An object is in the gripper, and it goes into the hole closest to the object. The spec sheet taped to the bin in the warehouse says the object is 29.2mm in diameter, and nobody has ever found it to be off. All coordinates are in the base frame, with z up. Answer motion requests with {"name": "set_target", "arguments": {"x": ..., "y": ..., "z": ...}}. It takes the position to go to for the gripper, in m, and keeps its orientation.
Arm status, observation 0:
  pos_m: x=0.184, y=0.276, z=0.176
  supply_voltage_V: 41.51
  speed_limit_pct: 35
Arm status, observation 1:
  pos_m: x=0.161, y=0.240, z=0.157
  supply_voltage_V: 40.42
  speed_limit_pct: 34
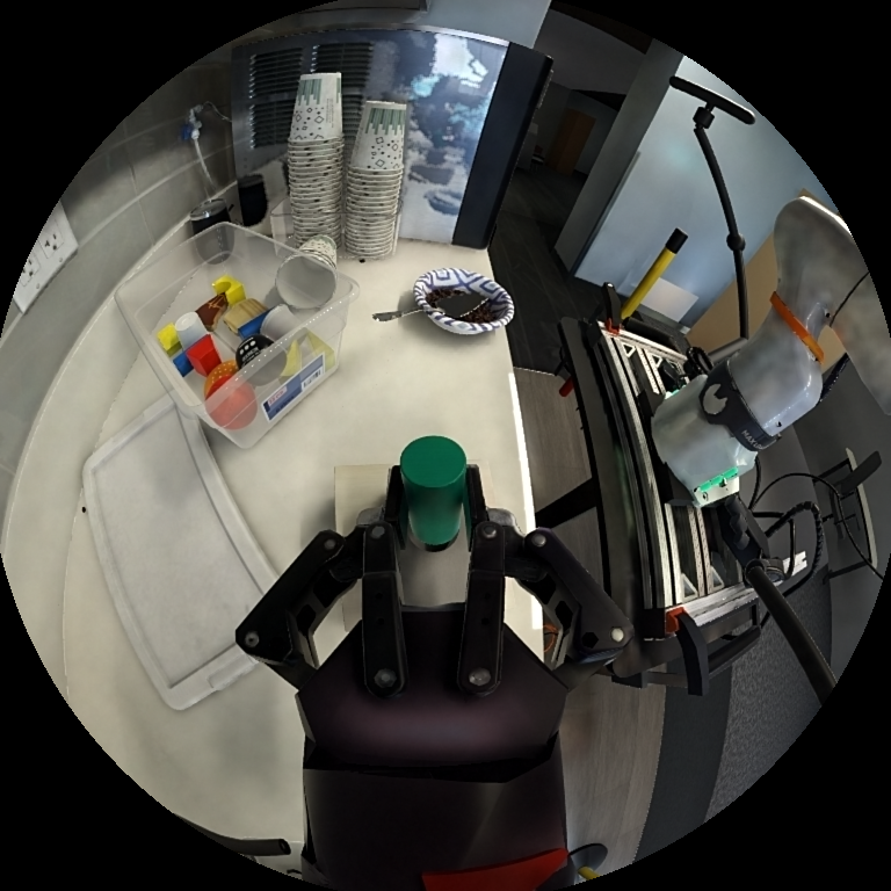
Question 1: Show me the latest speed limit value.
34%
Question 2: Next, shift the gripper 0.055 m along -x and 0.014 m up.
{"name": "set_target", "arguments": {"x": 0.106, "y": 0.240, "z": 0.171}}
